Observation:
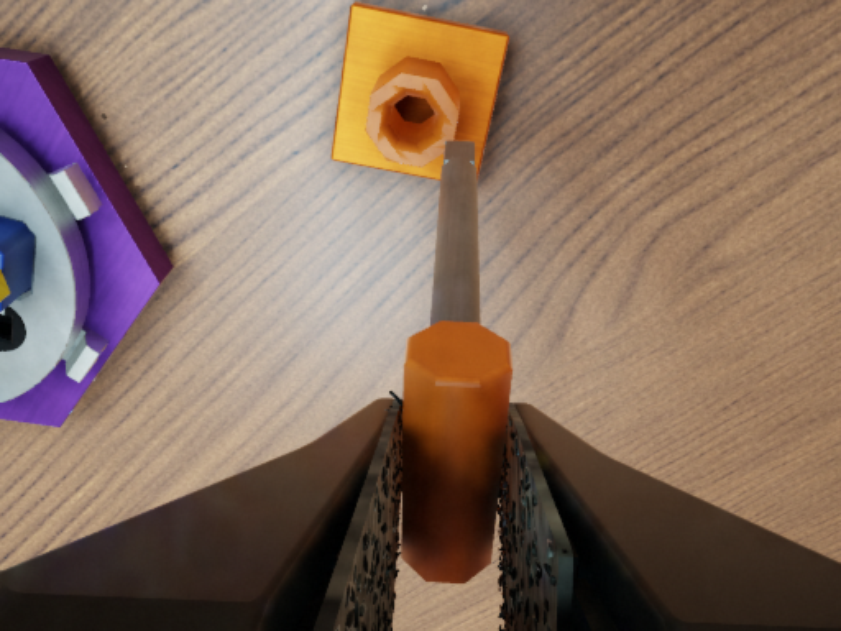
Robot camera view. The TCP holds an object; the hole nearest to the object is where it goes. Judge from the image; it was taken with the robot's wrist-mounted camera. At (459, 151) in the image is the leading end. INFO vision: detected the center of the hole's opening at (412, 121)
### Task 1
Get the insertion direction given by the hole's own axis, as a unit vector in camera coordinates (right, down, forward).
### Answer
[0.04, -0.46, 0.89]
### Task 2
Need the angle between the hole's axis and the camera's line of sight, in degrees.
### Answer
14°
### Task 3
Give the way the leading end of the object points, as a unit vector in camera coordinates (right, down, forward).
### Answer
[0.05, -0.56, 0.83]
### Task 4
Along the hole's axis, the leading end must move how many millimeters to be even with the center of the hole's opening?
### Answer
Unclear when looking along the axis: about 8 to 31 mm. A look from the side would settle it.
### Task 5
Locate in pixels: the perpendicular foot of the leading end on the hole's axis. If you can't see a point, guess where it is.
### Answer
(409, 135)
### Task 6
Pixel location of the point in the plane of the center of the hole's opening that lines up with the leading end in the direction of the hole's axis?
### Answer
(459, 136)
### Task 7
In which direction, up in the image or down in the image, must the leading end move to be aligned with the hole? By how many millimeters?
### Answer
Up, 4.3 mm
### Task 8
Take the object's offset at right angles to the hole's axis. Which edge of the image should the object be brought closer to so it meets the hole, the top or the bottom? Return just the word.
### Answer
top
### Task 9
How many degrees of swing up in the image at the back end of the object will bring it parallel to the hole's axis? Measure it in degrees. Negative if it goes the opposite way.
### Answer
6
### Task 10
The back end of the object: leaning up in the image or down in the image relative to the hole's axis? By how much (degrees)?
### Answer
Down, 6°
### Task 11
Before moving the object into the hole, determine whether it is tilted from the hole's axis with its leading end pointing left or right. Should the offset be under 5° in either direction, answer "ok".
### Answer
ok
